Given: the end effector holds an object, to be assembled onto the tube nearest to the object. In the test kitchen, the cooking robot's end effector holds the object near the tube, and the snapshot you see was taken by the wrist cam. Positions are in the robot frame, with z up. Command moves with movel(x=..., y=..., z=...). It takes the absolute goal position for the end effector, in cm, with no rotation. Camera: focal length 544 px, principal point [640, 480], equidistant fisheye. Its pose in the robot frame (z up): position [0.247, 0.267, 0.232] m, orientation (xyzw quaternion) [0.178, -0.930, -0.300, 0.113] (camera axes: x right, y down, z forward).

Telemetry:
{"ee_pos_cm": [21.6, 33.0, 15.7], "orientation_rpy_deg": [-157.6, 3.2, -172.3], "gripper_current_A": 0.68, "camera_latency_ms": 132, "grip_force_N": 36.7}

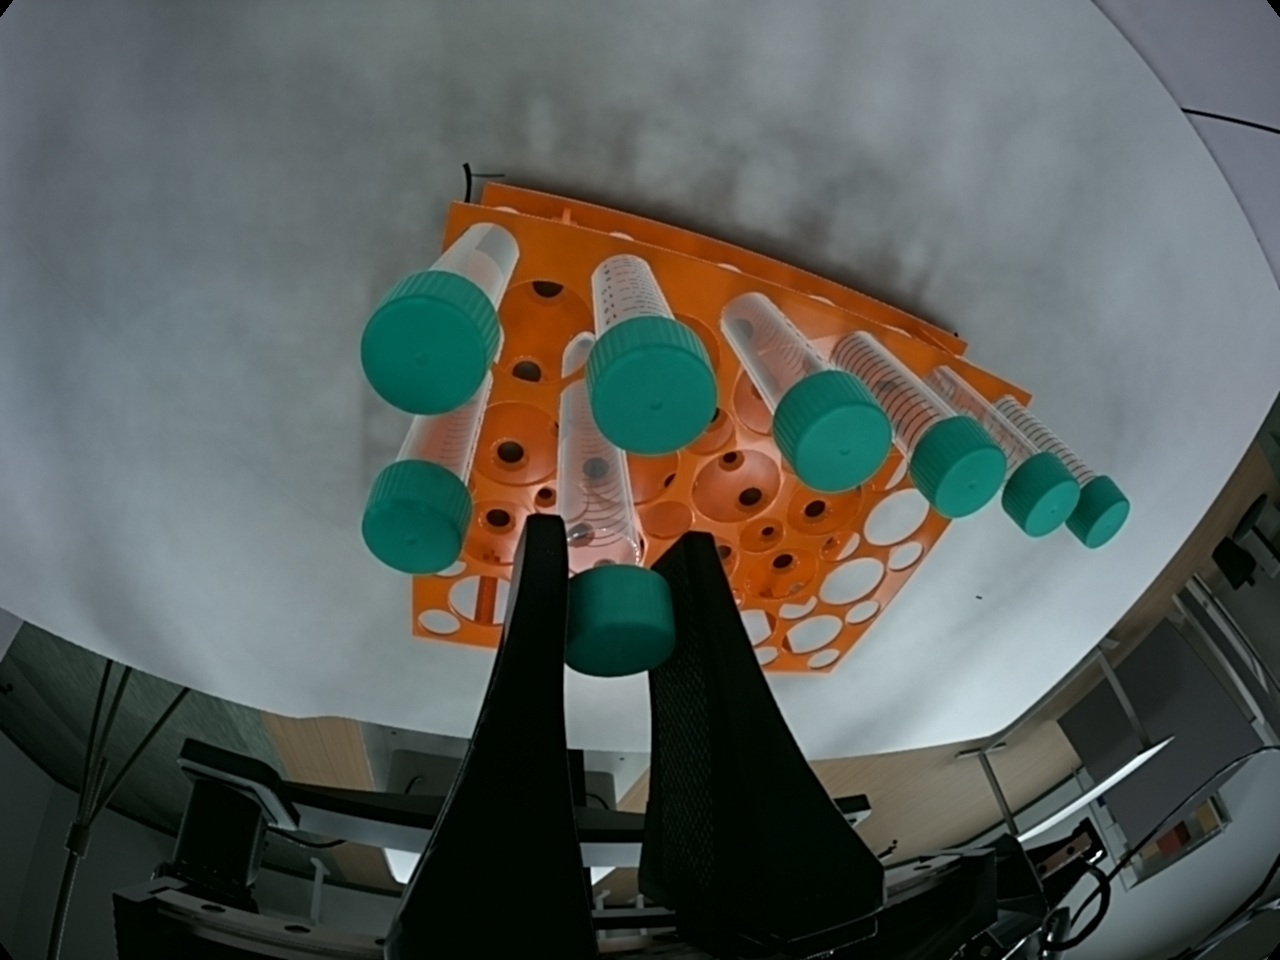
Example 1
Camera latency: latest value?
132 ms
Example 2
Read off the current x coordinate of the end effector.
21.6 cm
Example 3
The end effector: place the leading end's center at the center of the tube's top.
movel(x=21.8, y=32.9, z=14.8)
